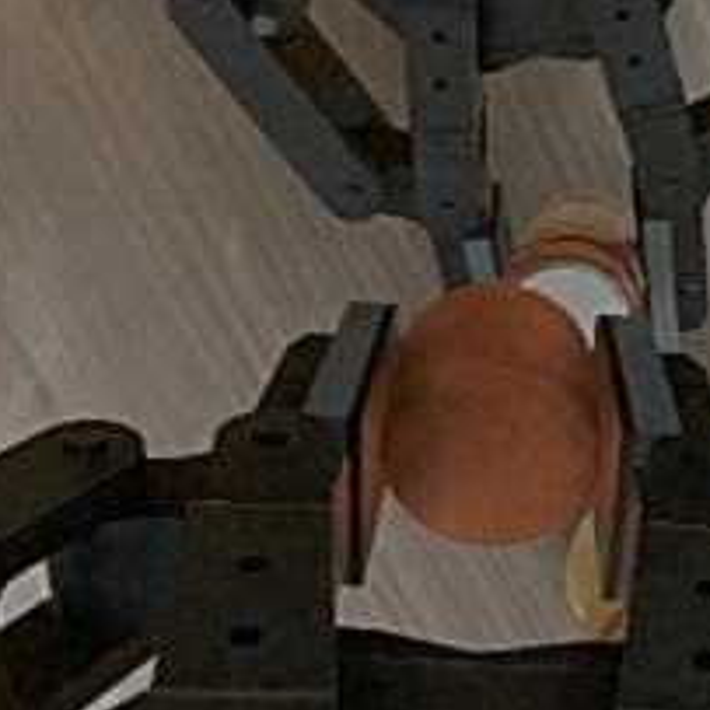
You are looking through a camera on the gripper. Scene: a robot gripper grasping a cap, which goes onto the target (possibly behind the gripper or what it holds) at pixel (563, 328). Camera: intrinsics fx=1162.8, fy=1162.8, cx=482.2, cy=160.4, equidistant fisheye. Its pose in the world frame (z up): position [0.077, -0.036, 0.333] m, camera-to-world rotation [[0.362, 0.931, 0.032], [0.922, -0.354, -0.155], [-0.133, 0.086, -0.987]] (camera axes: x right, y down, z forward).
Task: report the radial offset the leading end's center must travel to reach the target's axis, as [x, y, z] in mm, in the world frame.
[4.5, 5.9, 0.0]
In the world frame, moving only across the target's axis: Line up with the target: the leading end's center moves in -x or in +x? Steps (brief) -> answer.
Move right ≈ 7.2 mm, along [0.37, 0.93, 0.00]
Move down in the image ≈ 2.1 mm, along [0.93, -0.37, 0.00]
x: 7.2 × 0.37 + 2.1 × 0.93 = 4.6 mm
Answer: +x
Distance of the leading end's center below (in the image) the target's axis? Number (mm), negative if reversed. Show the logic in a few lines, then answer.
Leading end at (494, 373), target at (563, 328)
Gap along the axis ≈ 37.3 mm
Pushed straight on, it lands at (521, 315)
Its miss has a component of 11.7 px up in the image
Scale that way ≈ 5.71 px/mm
Offset = 11.7 / 5.71 = 2.0 mm
Answer: -2.0
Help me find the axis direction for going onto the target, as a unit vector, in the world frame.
[0.00, 0.00, -1.00]
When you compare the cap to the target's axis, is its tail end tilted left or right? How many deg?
right, 6°
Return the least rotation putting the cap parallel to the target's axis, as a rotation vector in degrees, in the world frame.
[2, -11, 0]
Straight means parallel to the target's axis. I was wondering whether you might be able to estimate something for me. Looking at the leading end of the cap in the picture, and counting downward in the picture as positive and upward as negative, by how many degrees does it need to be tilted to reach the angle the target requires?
+10°
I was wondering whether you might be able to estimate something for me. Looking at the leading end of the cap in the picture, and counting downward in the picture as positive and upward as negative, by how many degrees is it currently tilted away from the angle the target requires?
-10°
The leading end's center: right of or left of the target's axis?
left
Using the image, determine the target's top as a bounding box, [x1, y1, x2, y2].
[497, 263, 629, 391]
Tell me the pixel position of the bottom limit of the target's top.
(562, 392)
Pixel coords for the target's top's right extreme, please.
(630, 329)
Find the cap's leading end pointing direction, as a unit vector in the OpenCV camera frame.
[0.03, -0.26, 0.97]
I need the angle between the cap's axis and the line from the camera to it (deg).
25°
